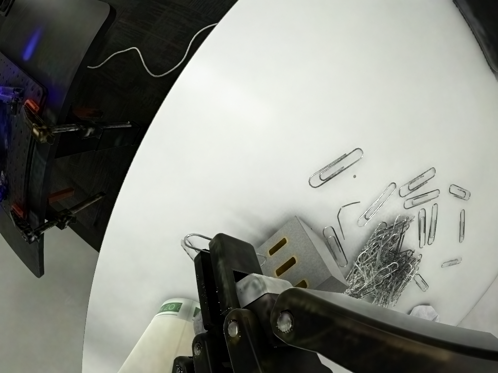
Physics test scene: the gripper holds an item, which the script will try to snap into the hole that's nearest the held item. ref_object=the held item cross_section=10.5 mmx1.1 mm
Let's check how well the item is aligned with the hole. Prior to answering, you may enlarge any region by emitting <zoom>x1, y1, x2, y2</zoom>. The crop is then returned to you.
<zoom>230, 220, 330, 320</zoom>
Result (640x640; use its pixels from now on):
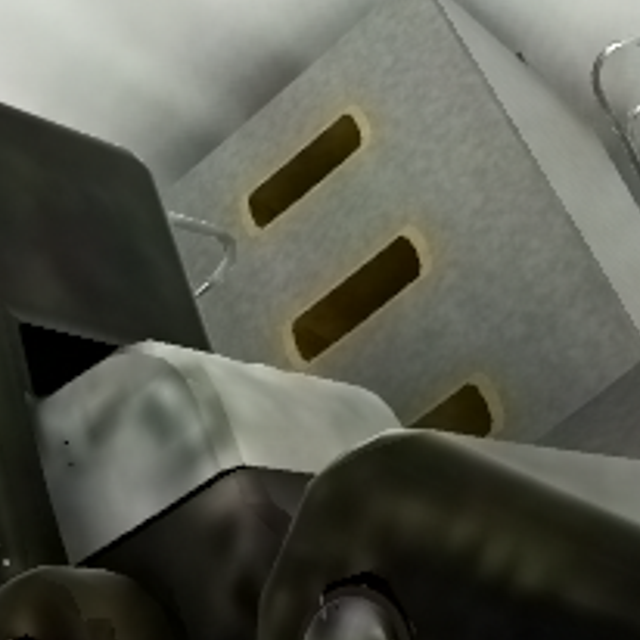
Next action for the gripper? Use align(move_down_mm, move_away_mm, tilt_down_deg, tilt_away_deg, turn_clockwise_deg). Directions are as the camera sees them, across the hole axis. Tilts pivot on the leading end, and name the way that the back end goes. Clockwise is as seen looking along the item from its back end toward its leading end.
align(-4.5, 1.2, -11, 7, -1)
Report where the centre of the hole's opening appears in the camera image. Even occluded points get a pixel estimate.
(355, 299)
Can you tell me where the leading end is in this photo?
(223, 278)
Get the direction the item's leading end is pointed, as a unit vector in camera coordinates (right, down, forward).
[0.74, 0.41, 0.53]
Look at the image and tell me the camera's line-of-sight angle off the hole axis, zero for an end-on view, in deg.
46
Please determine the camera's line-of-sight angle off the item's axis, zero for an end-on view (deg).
46
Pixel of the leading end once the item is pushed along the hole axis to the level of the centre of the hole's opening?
(337, 344)
